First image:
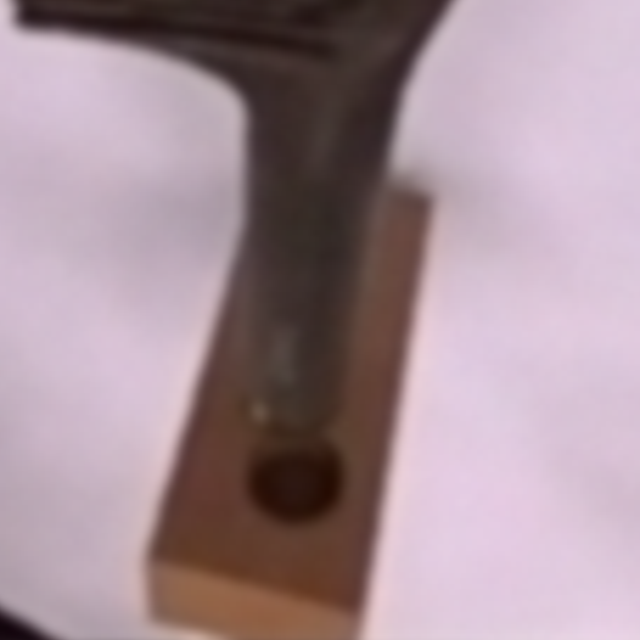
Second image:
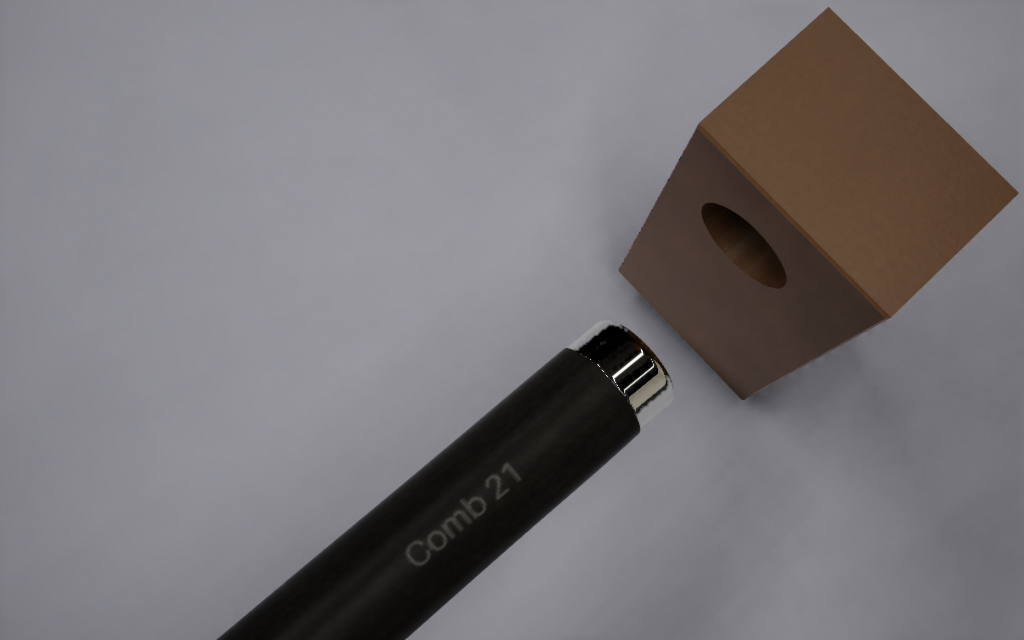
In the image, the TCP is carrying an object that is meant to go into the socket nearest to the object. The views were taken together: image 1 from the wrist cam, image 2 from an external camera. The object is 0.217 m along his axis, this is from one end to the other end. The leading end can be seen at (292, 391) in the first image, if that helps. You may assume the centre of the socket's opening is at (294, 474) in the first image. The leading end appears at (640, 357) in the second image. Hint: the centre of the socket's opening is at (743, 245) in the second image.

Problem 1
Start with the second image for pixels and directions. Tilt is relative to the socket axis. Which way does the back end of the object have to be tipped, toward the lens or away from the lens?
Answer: Away from the lens
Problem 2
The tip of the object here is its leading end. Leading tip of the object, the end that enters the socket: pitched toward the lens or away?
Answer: Away
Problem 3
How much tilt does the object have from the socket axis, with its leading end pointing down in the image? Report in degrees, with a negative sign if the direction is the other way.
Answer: 2
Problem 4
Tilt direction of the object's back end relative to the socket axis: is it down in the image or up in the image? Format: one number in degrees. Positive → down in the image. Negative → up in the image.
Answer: -2
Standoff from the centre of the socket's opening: 26 mm
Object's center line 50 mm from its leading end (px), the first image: (306, 265)
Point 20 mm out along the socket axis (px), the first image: (298, 423)
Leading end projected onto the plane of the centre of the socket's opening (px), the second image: (747, 258)
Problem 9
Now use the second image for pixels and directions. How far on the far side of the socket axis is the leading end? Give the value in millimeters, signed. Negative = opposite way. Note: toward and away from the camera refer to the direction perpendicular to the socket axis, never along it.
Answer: 3
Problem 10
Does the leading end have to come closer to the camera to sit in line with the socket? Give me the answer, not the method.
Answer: Yes
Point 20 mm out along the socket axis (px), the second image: (659, 323)
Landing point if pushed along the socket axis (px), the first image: (287, 458)
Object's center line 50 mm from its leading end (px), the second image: (413, 552)
